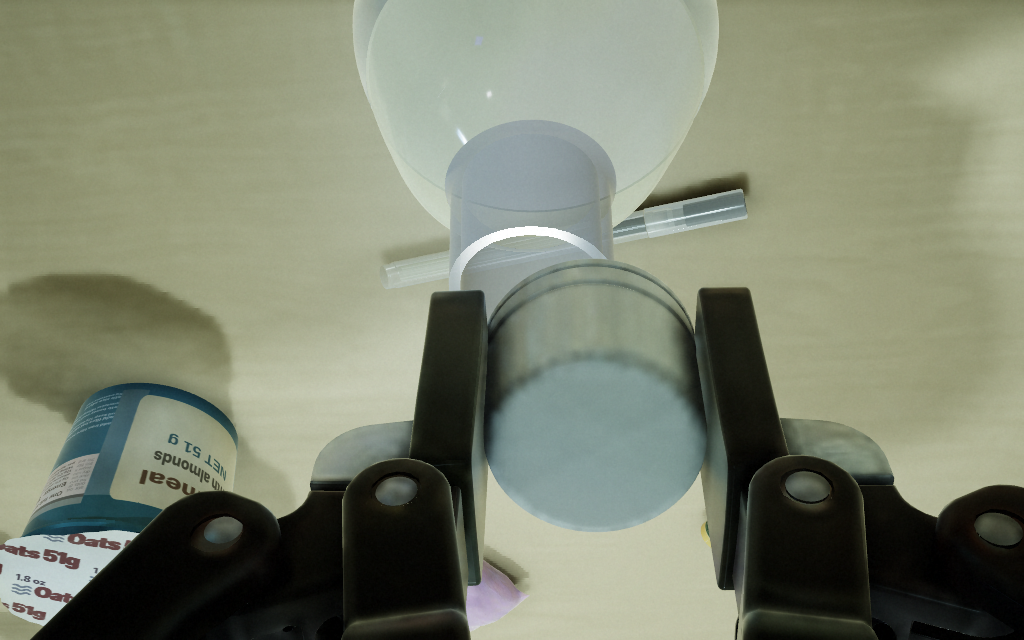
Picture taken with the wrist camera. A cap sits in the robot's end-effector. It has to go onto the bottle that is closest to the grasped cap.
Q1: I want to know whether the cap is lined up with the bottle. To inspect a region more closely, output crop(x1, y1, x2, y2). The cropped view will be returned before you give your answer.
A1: crop(320, 140, 740, 560)
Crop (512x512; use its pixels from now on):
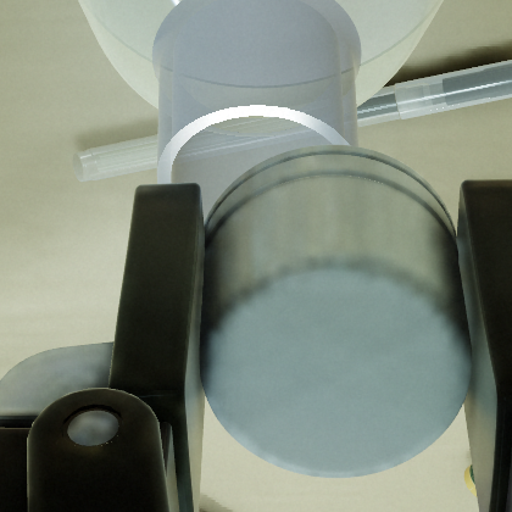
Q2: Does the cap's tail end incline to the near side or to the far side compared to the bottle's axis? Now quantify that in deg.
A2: 17.8° to the near side
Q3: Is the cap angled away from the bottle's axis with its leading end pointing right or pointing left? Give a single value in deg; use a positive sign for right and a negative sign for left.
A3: 0.5
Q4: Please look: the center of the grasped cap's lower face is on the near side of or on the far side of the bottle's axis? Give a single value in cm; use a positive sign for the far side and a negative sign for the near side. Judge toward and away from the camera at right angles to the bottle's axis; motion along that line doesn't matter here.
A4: 0.63
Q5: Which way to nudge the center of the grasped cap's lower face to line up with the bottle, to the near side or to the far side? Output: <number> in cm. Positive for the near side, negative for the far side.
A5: 0.63
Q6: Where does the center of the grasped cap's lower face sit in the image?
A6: (326,257)
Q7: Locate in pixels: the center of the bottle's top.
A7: (259,181)
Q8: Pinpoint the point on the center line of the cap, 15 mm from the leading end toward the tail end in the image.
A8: (328,326)
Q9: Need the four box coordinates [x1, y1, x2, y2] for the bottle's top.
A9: [157, 105, 362, 248]
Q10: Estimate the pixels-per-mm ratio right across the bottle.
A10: 8.2
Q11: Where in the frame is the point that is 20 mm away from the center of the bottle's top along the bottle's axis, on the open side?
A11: (258,309)
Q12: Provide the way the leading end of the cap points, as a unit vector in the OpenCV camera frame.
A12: [0.04, -0.49, 0.87]
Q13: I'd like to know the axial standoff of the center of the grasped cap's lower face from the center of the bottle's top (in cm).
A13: 0.69
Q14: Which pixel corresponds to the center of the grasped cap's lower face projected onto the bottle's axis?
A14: (259,223)
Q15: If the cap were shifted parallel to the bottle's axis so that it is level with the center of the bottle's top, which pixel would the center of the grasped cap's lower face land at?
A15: (324,216)
